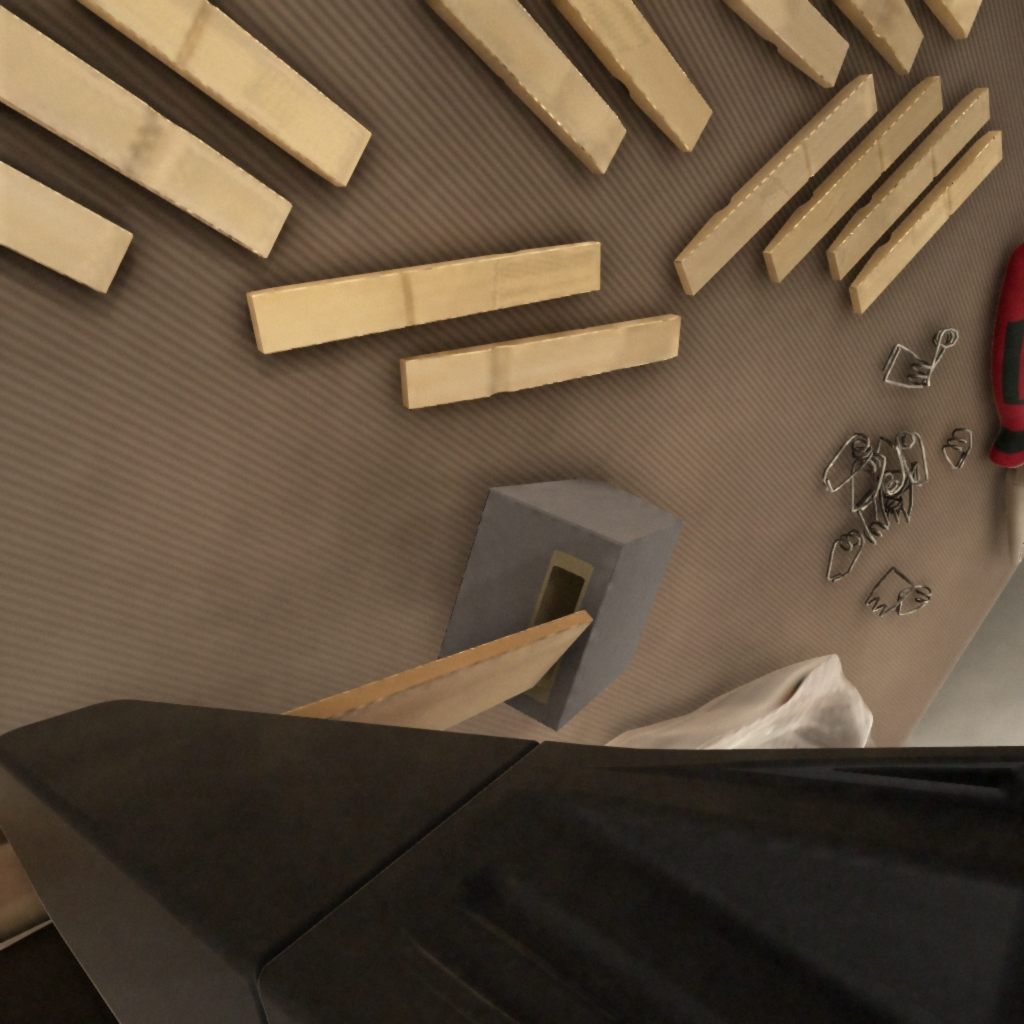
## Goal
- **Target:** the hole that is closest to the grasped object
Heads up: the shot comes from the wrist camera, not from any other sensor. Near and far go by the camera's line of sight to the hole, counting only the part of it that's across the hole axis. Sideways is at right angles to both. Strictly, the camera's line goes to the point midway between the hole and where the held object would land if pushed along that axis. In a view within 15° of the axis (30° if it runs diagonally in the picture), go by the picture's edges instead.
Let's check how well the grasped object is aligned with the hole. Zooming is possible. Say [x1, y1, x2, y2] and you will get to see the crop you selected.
[430, 490, 790, 850]
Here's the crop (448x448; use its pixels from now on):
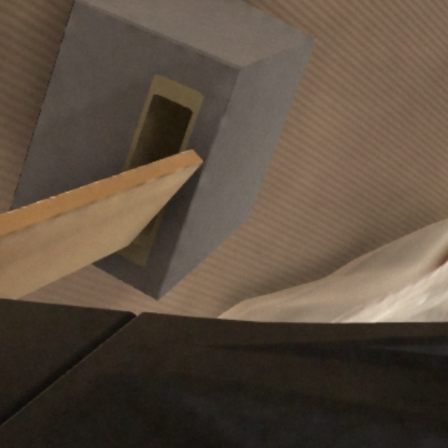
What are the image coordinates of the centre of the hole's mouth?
[149, 171]
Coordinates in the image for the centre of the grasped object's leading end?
[159, 198]
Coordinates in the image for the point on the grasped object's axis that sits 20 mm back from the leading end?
[82, 230]
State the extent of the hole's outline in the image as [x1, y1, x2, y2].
[108, 92, 193, 248]
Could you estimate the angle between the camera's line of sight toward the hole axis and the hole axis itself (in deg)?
27
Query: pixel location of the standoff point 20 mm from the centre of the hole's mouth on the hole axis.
[88, 205]
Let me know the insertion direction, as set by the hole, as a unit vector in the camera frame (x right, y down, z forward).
[0.44, -0.08, 0.89]
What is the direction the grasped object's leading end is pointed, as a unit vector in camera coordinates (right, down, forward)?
[0.53, -0.04, 0.84]
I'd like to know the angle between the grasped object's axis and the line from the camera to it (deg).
31
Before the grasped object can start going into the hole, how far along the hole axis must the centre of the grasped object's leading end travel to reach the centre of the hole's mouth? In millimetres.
3.5 mm
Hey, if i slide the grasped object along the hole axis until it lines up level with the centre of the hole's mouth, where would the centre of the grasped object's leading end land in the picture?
[168, 192]
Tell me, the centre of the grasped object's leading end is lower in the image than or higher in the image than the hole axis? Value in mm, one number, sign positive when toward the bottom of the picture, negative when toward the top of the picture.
4.1
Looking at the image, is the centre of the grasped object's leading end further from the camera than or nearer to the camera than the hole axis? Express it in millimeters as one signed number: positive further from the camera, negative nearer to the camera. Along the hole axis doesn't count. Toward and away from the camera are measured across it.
-0.9
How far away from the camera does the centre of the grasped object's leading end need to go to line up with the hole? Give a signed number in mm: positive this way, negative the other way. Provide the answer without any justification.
0.9
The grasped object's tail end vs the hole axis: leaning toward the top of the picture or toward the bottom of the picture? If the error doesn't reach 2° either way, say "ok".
up
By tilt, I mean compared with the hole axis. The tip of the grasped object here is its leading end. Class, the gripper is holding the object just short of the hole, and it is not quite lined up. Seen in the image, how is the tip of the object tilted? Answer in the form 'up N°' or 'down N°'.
down 5°
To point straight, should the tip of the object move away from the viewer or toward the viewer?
away
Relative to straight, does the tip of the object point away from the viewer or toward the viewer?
toward
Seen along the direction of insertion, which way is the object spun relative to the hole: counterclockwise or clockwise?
It's spun clockwise.
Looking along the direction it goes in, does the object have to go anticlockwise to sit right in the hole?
Yes
